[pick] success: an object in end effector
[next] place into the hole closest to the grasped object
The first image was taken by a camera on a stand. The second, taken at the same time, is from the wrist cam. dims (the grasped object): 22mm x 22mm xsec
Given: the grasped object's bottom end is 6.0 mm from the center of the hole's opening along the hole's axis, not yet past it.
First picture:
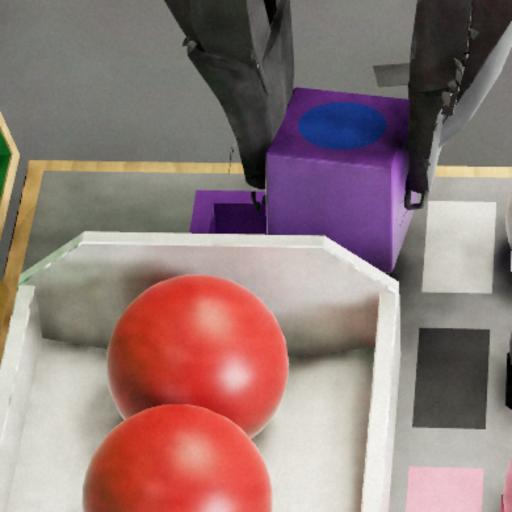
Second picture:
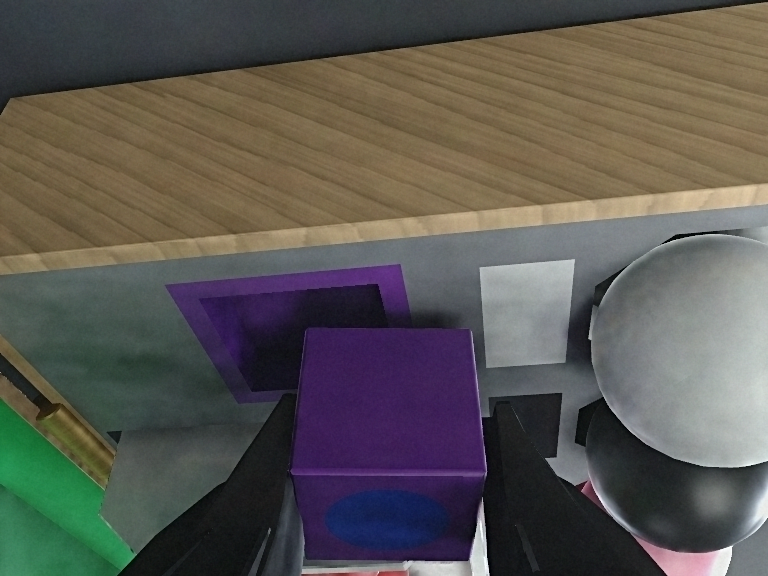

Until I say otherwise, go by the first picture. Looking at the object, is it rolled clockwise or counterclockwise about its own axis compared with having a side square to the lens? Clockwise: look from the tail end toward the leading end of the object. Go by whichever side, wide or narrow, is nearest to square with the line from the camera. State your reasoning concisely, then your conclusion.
Across its leading end, its midline runs from (281, 224) to (404, 239)
Square to the camera, that would run from (279, 232) to (406, 231)
So it's rolled about 12° clockwise
=> Clockwise
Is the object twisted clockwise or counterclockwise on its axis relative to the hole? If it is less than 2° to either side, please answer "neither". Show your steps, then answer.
Across its leading end, its midline runs from (281, 224) to (404, 239)
Matched to the hole, that would run from (279, 229) to (406, 234)
So it's rolled about 7° clockwise
=> Clockwise
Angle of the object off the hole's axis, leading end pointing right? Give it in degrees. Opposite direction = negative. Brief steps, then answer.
Leading end at (342, 231)
20 mm back along its center line: (342, 135)
If it were straight, that would be at (338, 143)
The difference has a component of 4.2 px right
At about 5.91 px/mm, that's 4.2 / 5.91 = 0.7 mm
Its tail end leans asin(0.7 / 20) = 2° that way, so its leading end points left
=> -2
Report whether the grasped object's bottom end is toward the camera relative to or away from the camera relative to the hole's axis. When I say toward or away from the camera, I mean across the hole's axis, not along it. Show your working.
The first picture: leading end at (342, 231), hole at (277, 250)
The second picture: leading end at (388, 377), hole at (308, 343)
Let g be the gap along the axis, d the offset away from the first picture's camera, and s the offset to the right in the first picture
s ≈ 11.6 mm
In the first picture it looks 2.4 mm out along the axis: 0.75 g + 0.66 d - 0.01 s = 2.4
In the second picture it looks 3.8 mm out along the axis: 0.83 g - 0.52 d - 0.22 s = 3.8
Solving: g = 5.9 mm, d = -2.9 mm
=> Toward
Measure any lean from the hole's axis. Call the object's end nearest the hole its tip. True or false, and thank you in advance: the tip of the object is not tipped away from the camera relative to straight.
True
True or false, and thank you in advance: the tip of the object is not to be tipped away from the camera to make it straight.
False
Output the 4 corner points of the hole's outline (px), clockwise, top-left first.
(214, 202), (354, 206), (342, 300), (197, 295)
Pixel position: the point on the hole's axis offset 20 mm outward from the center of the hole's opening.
(271, 163)
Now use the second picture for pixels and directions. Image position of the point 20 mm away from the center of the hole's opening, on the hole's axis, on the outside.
(295, 469)
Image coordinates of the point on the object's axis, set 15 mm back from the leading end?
(387, 470)
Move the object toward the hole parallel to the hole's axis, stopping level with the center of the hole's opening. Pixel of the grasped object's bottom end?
(388, 343)
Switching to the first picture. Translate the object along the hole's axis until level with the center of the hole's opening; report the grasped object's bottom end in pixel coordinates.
(343, 257)
